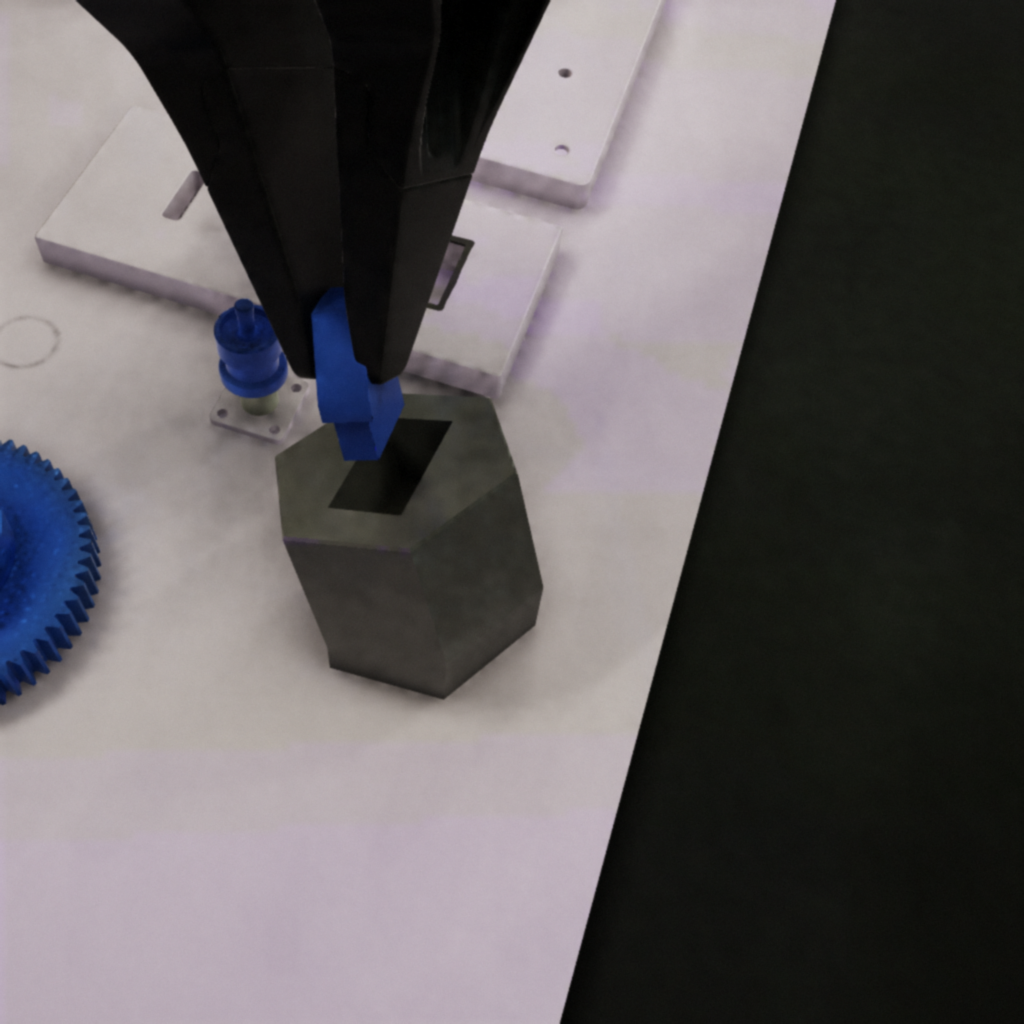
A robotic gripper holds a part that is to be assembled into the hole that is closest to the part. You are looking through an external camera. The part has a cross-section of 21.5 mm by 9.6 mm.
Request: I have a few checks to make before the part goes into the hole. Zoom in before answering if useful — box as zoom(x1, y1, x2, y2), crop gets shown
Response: zoom(180, 290, 600, 710)
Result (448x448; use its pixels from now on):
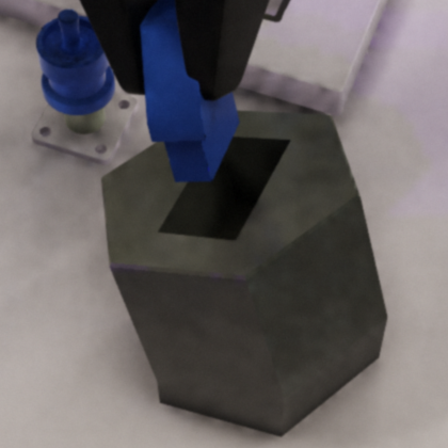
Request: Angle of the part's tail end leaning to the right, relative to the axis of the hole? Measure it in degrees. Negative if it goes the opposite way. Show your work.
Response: Leading end at (208,151)
20 mm back along its center line: (182,46)
If it were straight, that would be at (176,53)
The difference has a component of 7.5 px to the right
At about 6.28 px/mm, that's 7.5 / 6.28 = 1.2 mm
Its tail end leans asin(1.2 / 20) = 3° that way, so its leading end points to the left
Answer: 3
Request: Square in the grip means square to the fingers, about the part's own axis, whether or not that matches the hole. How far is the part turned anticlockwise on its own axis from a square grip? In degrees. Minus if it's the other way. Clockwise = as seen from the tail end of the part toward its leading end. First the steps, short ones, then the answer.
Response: Across its leading end, its midline runs from (189,151) to (226,150)
Square in the fingers, that would run from (190,150) to (225,152)
So it's rolled about 10° anticlockwise
Answer: 10
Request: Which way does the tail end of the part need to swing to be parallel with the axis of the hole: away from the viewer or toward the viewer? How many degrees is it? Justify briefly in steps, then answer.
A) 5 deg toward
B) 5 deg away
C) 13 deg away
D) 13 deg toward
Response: If it were straight, the part would be seen about 55° from end-on
It's seen about 60° from end-on
Its tail end leans 60 - 55 = 5° away from the viewer, so its leading end points toward the viewer
Answer: A
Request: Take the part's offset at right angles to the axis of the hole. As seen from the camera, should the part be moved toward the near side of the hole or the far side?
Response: far
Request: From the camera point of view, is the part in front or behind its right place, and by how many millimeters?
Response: In front, 1.2 mm
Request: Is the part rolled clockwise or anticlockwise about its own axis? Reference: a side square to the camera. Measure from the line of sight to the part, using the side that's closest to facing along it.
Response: Clockwise
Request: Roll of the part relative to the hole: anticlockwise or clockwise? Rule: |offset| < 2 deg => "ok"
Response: Anticlockwise
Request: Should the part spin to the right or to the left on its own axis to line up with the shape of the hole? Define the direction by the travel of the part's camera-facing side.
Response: Left
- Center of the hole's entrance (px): (225,185)
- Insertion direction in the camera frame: [0.18, 0.74, 0.65]
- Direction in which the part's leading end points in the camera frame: [0.14, 0.80, 0.58]
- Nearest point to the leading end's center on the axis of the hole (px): (212,145)
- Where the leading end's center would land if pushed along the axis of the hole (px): (220,190)
